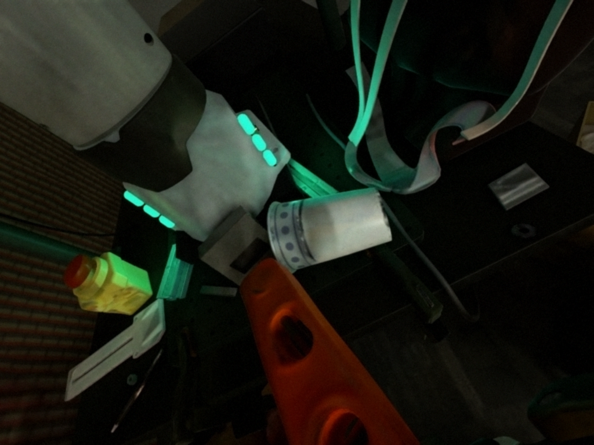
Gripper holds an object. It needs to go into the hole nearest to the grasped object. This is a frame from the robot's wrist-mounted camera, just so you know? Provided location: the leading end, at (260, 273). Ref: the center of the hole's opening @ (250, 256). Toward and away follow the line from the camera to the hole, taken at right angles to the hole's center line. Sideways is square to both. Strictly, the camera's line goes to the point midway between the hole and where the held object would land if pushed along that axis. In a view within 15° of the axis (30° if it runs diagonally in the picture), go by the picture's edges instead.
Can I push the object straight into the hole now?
No. Move the object 0.5 mm away from the camera. Then guide it straight in.

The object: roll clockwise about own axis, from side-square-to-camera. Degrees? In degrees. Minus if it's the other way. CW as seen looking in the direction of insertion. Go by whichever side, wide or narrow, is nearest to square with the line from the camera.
-18.6
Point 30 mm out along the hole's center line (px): (259, 271)
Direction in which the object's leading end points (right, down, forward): [-0.40, -0.34, 0.85]
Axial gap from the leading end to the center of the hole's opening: 34.9 mm
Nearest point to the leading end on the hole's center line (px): (260, 273)
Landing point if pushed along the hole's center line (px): (250, 255)
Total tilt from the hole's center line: 1.4°
